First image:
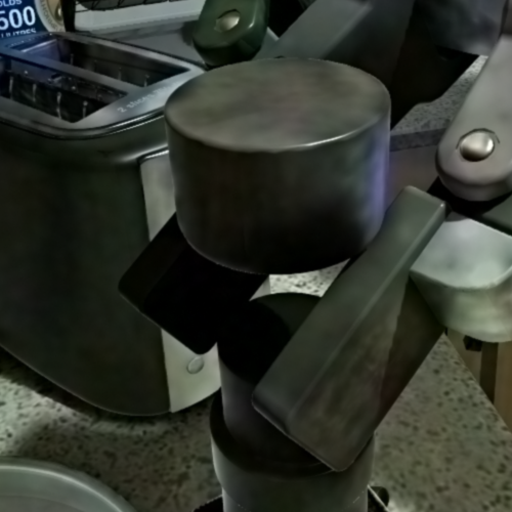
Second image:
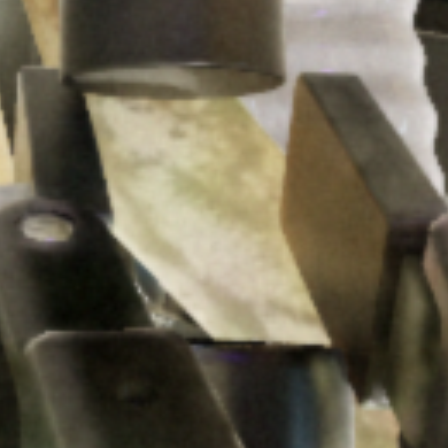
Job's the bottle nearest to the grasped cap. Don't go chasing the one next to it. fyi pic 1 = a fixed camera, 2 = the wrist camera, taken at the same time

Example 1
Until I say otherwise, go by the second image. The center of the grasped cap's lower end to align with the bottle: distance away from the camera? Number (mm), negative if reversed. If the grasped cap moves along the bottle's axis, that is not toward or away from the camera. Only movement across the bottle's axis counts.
-4.6
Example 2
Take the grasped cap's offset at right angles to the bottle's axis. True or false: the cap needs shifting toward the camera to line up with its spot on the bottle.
True
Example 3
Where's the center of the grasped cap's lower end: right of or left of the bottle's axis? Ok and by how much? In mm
right, 3.0 mm
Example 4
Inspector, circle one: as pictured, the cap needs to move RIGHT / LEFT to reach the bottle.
Left
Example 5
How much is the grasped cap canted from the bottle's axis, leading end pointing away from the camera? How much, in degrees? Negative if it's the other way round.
0
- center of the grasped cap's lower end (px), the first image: x=281, y=216
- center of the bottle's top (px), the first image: x=288, y=335
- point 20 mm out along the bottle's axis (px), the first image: x=285, y=237
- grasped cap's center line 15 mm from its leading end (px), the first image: x=277, y=123
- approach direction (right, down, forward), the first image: [0.06, 0.87, 0.49]
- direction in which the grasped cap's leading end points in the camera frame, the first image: [0.07, 0.87, 0.49]
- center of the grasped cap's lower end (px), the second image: x=205, y=341
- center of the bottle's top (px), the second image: x=172, y=84
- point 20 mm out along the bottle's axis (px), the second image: x=175, y=271
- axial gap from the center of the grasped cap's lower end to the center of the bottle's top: 27.2 mm
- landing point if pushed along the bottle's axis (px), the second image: x=199, y=91
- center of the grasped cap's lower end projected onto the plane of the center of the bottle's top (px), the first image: x=286, y=357
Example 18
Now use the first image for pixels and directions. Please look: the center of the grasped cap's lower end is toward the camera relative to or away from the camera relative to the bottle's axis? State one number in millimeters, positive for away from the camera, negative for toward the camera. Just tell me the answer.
-5.5
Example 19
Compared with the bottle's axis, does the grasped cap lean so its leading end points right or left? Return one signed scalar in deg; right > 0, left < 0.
1
